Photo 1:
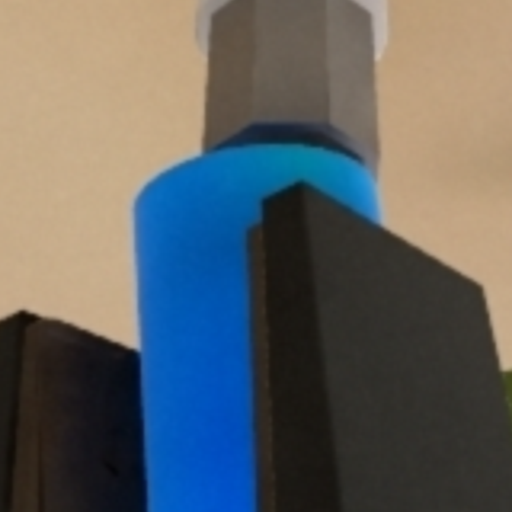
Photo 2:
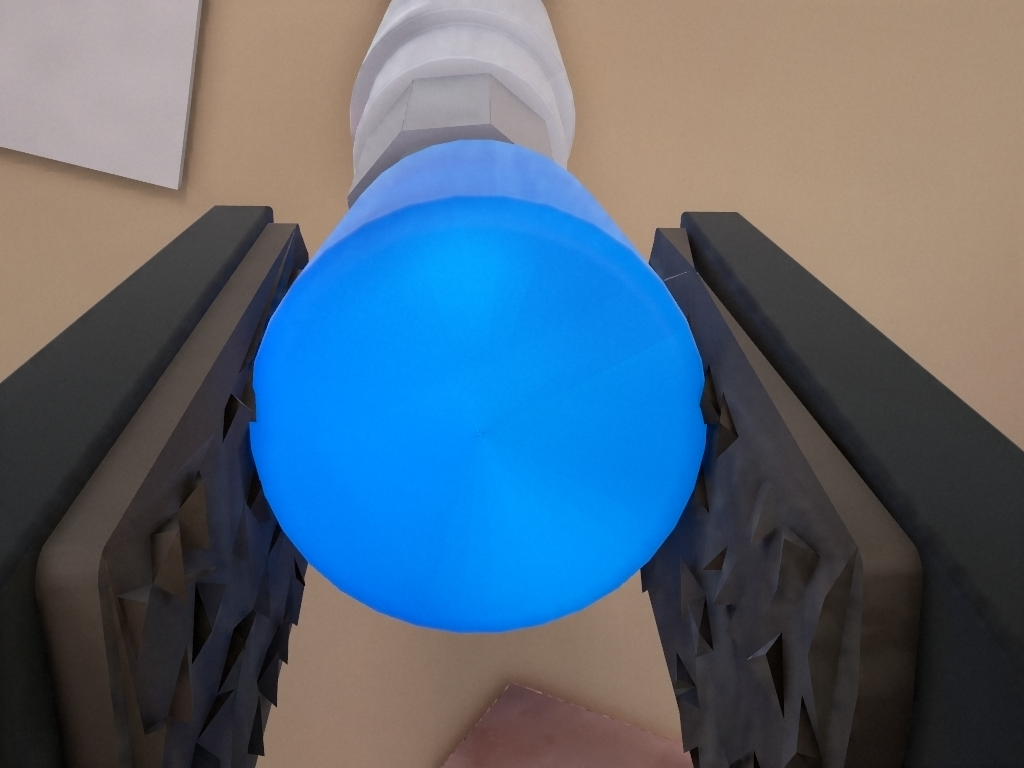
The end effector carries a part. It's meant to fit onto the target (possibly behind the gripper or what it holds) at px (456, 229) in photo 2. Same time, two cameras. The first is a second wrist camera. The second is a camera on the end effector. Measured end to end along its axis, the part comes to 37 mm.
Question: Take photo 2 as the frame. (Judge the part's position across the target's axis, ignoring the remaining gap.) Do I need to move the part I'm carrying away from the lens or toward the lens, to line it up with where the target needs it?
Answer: I need to move it toward the lens.
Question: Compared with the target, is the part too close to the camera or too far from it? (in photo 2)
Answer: Too far
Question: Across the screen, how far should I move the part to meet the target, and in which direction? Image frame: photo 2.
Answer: 2 mm to the left
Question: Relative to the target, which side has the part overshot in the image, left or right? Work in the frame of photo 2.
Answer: Right
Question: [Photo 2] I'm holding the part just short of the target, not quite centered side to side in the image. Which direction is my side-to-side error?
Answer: Rightward.
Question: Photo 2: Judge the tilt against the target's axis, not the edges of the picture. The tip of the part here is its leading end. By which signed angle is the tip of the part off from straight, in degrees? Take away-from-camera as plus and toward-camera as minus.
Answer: +11°
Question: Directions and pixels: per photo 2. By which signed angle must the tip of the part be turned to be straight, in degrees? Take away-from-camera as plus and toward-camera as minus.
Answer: -11°
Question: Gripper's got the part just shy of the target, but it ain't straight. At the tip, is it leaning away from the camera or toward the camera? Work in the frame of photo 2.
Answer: Away
